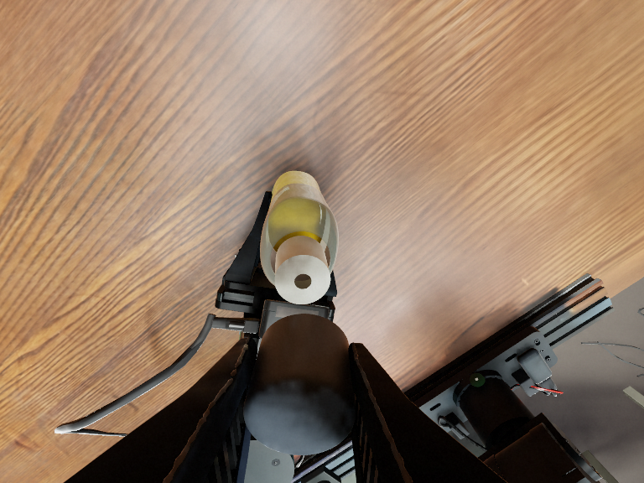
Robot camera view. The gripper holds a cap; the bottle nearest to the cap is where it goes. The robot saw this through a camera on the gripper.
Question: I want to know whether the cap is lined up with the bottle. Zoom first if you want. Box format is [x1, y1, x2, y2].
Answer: [190, 183, 490, 483]
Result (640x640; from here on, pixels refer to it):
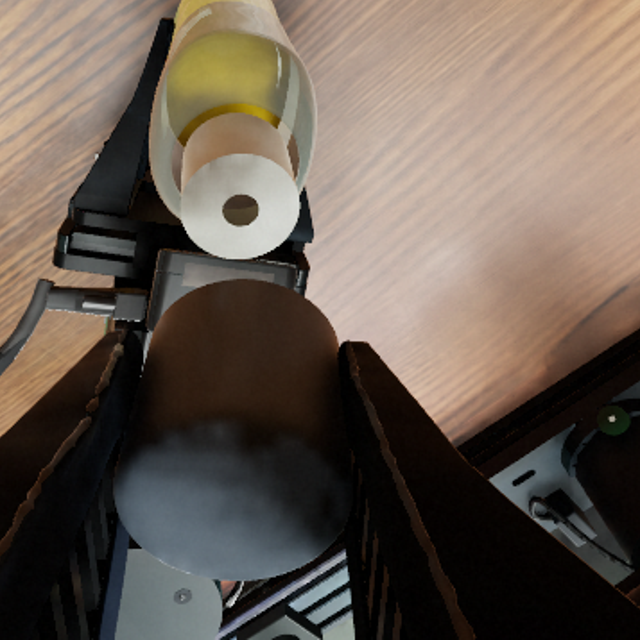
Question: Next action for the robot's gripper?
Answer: Swing the cap's back end 6 deg right, pivoting on its leading end. Shift the cap 1.6 mm right and 9.0 mm to the near side. Then guide it straight on.
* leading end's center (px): (244, 359)
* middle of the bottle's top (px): (240, 210)
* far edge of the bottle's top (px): (244, 261)
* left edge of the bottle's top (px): (179, 216)
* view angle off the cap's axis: 42 deg
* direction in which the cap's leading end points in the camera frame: [0.00, -0.36, 0.93]
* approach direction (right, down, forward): [-0.11, -0.36, 0.93]
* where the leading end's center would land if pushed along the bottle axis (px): (236, 246)
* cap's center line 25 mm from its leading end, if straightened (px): (255, 496)
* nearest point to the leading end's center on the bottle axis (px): (250, 314)
